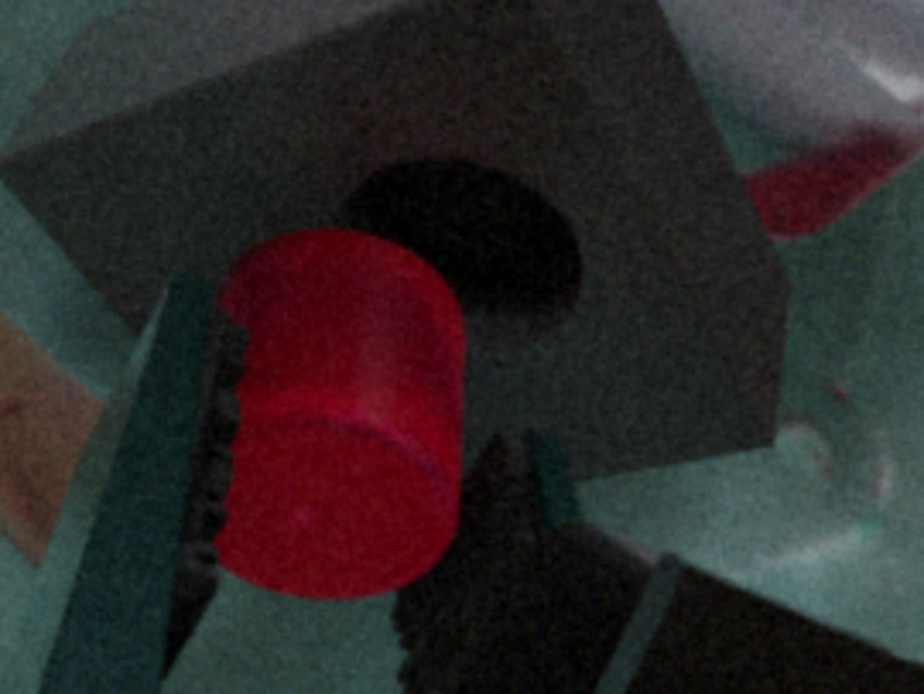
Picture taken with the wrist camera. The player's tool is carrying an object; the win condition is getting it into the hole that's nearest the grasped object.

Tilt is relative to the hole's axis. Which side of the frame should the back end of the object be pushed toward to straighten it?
Left

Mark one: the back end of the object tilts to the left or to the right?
right

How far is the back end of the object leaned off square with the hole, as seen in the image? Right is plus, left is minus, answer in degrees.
8.4°

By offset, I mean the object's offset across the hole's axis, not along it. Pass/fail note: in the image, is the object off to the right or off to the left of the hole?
Off to the left

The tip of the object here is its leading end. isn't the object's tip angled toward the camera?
no
